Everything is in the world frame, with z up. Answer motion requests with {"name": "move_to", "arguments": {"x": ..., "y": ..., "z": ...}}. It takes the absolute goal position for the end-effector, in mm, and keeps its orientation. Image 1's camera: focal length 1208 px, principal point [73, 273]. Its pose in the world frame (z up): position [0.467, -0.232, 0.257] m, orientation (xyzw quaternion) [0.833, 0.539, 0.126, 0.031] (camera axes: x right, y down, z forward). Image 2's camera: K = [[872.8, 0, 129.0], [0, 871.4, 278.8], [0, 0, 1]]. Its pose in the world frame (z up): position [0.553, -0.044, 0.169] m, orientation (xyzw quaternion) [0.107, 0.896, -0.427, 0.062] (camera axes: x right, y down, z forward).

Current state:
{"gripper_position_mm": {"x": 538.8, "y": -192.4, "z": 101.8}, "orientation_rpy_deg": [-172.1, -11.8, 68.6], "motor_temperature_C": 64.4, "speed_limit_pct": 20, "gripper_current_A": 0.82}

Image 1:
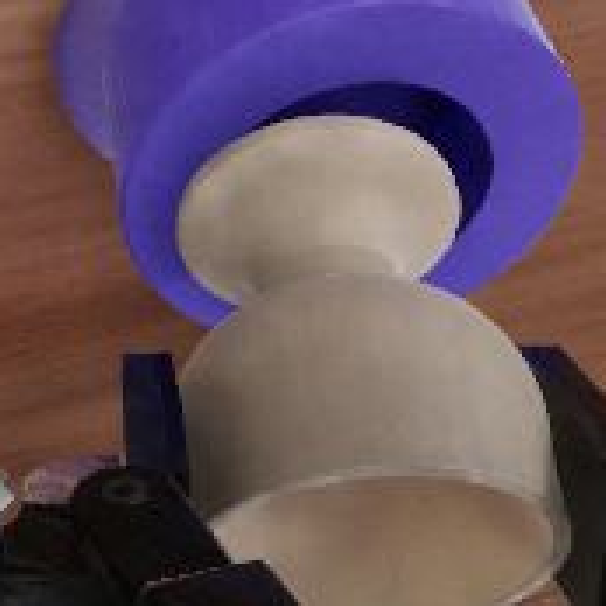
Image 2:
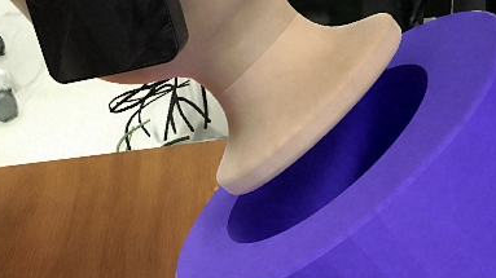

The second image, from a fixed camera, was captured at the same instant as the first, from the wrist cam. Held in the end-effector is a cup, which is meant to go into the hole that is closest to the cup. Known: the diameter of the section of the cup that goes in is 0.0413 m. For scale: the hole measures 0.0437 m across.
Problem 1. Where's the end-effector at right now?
{"x": 538.8, "y": -192.4, "z": 101.8}
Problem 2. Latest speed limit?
20%
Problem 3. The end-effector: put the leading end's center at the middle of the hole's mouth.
{"name": "move_to", "arguments": {"x": 540.1, "y": -185.2, "z": 98.4}}
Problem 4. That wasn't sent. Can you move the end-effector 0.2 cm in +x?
{"name": "move_to", "arguments": {"x": 540.8, "y": -192.4, "z": 101.8}}
